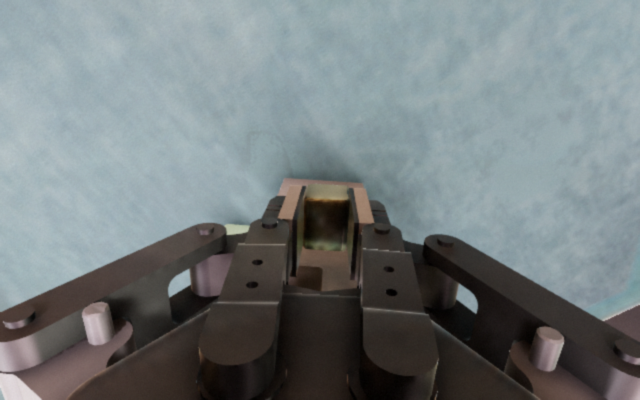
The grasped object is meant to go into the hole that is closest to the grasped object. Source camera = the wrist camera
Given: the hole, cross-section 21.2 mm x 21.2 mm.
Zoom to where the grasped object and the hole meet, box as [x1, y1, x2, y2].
[250, 170, 400, 320]
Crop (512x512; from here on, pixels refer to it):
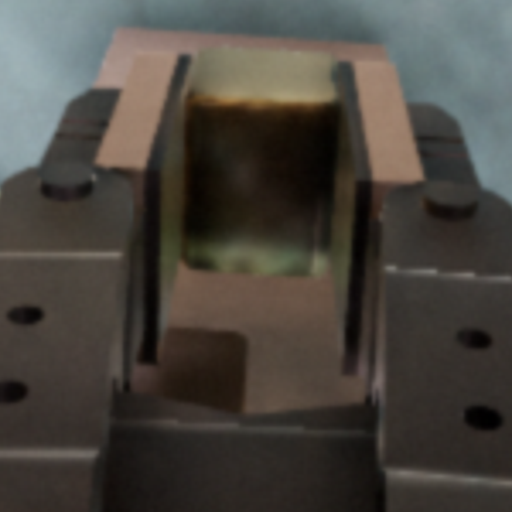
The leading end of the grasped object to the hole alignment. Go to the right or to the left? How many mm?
left, 11 mm
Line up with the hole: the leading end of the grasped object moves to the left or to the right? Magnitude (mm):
left, 11 mm
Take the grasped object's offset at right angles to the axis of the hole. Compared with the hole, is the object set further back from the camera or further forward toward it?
Further back
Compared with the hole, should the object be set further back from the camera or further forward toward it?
Further forward
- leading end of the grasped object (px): (256, 241)
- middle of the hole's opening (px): (163, 369)
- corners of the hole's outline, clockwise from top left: (93, 321), (248, 332), (244, 424), (68, 412)
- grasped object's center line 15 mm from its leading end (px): (262, 133)
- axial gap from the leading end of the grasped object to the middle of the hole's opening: 17 mm
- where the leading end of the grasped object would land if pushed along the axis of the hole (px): (247, 358)
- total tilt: 1.3°
